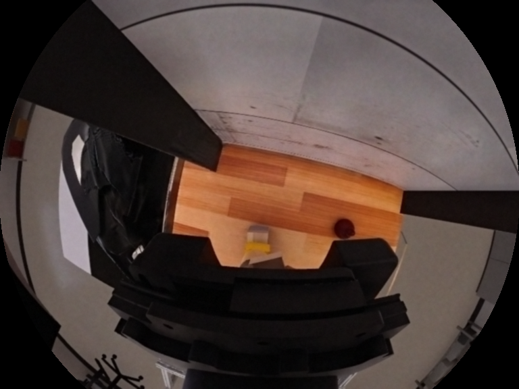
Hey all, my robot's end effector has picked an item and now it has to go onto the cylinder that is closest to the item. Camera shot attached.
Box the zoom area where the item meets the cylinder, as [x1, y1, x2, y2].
[230, 210, 330, 310]
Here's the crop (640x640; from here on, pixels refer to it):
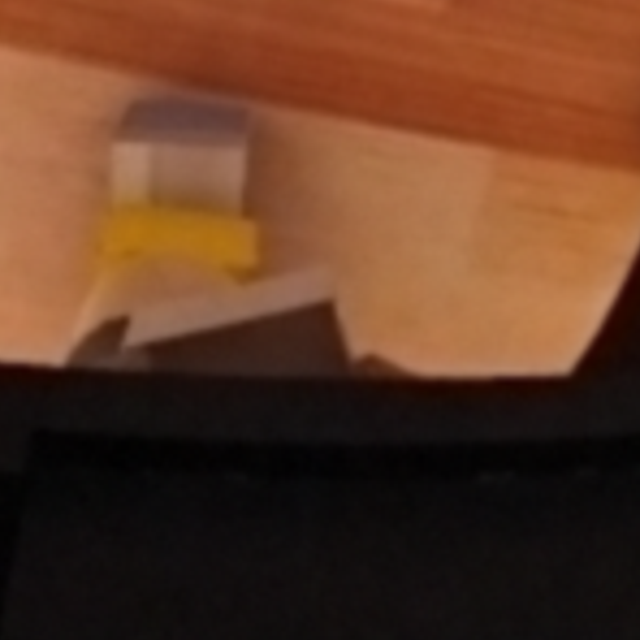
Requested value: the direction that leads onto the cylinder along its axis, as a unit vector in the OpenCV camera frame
[0.05, -0.01, 1.00]
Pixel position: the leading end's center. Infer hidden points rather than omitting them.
(254, 374)
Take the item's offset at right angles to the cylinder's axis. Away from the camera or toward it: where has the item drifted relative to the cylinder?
Toward it
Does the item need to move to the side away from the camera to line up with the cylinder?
Yes
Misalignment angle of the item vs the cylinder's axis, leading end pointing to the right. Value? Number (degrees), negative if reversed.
+1
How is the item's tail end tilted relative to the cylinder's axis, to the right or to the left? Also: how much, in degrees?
Left, 1 degree
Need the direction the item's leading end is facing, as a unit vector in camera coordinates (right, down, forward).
[0.06, -0.01, 1.00]
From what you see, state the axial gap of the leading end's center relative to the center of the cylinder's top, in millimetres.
3 mm
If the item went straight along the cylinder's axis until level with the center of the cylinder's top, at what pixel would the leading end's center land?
(254, 365)
